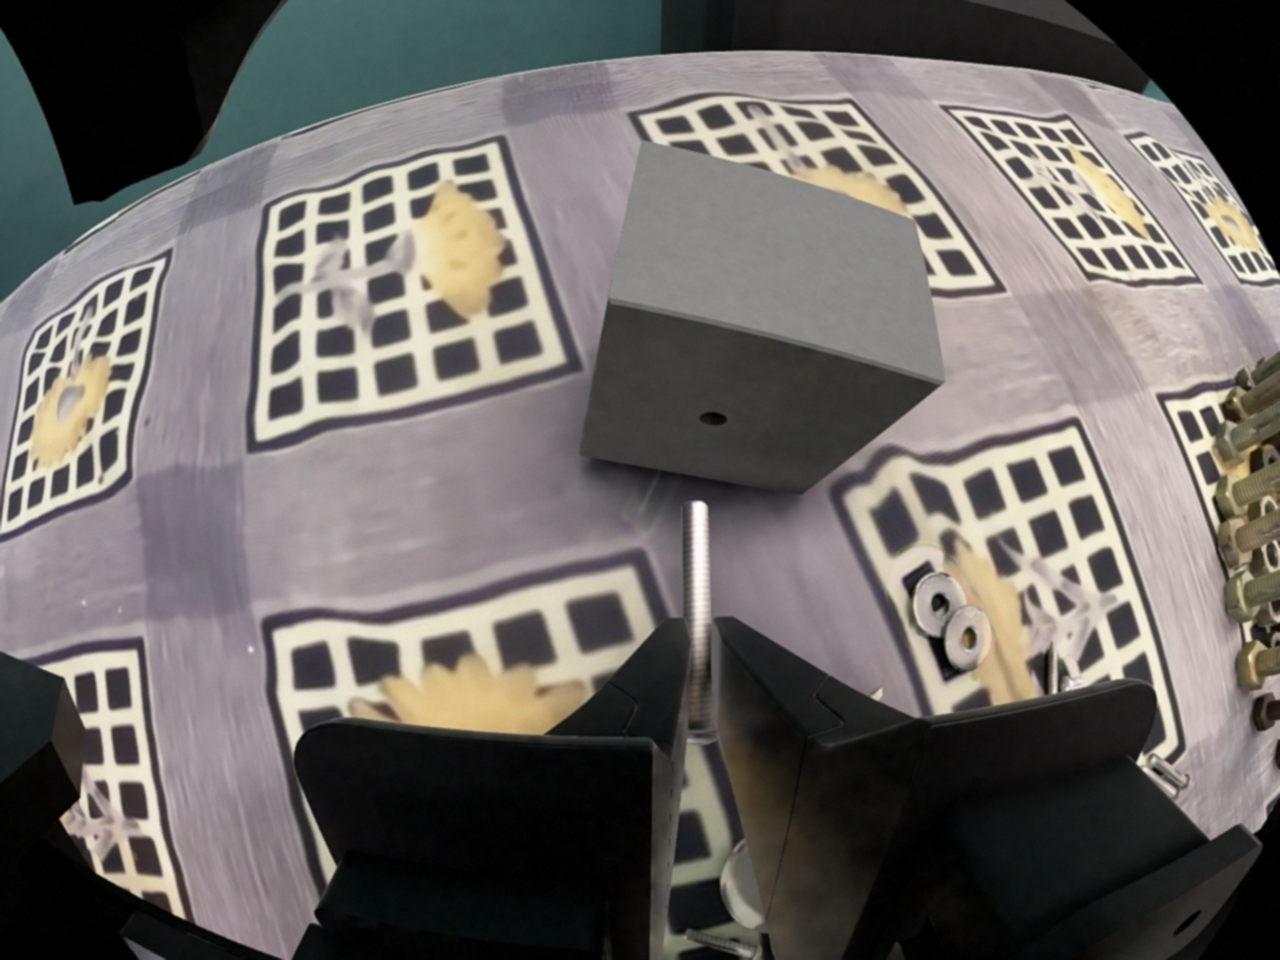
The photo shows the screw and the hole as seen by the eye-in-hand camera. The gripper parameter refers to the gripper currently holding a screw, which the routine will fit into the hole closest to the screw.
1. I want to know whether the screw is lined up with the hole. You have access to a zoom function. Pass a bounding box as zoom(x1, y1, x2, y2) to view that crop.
zoom(520, 320, 840, 640)
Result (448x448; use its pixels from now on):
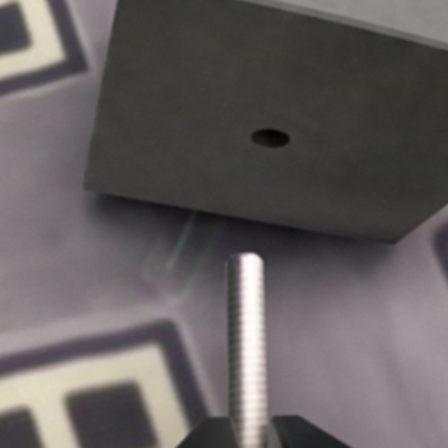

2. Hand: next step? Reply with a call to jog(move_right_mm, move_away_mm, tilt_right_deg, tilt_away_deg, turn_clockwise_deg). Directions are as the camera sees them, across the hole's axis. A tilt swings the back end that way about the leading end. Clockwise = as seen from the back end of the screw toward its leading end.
jog(2.4, -2.7, -7, -4, 0)
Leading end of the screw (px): (244, 256)
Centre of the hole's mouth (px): (270, 138)
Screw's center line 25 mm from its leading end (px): (247, 427)
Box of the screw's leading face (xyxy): [225, 251, 262, 261]
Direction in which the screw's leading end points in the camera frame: [0.00, -0.95, 0.30]
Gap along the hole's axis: 18.5 mm
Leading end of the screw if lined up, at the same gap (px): (260, 252)
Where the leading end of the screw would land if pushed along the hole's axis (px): (254, 145)
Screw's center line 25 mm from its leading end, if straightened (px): (226, 425)
